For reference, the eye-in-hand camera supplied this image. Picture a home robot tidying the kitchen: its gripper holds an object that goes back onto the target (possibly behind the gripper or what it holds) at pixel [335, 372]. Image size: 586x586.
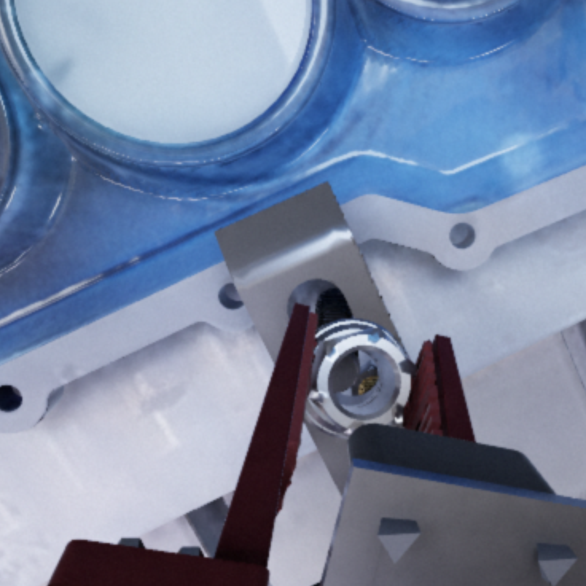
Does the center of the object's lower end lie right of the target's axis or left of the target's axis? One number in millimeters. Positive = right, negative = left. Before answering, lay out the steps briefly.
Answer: Leading end at (350,377), target at (335,372)
Gap along the axis ≈ 10.9 mm
Pushed straight on, it lands at (349,364)
Its miss has a component of 15.1 px right
Scale that way ≈ 3.48 px/mm
Offset = 15.1 / 3.48 = 4.3 mm
Answer: 4.3
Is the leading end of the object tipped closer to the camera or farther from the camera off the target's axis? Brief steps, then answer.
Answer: Leading end at (350,377)
20 mm back along its center line: (361,381)
If it were straight, that would be at (353,404)
The difference has a component of 21.7 px closer to the camera
At about 3.94 px/mm, that's 21.7 / 3.94 = 5.5 mm
Its back end leans asin(5.5 / 20) = 16° that way, so its leading end points farther from the camera
Answer: farther
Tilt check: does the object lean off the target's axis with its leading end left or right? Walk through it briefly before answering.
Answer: Leading end at (350,377)
20 mm back along its center line: (361,381)
If it were straight, that would be at (353,404)
The difference has a component of 9.6 px right
At about 4.14 px/mm, that's 9.6 / 4.14 = 2.3 mm
Its back end leans asin(2.3 / 20) = 7° that way, so its leading end points left
Answer: left
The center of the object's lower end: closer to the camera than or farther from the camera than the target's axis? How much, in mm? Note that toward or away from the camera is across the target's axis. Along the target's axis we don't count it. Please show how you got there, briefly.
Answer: Leading end at (350,377), target at (335,372)
Gap along the axis ≈ 10.9 mm
Pushed straight on, it lands at (349,364)
Its miss has a component of 6.5 px closer to the camera
Scale that way ≈ 3.32 px/mm
Offset = 6.5 / 3.32 = 2.0 mm
Answer: 2.0 mm closer
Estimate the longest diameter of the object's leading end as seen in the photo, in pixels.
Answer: 120
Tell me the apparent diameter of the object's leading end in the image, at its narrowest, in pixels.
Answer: 115
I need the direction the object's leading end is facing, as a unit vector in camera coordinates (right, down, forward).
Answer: [-0.23, 0.14, 0.96]
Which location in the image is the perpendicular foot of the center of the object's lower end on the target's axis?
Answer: (335,385)
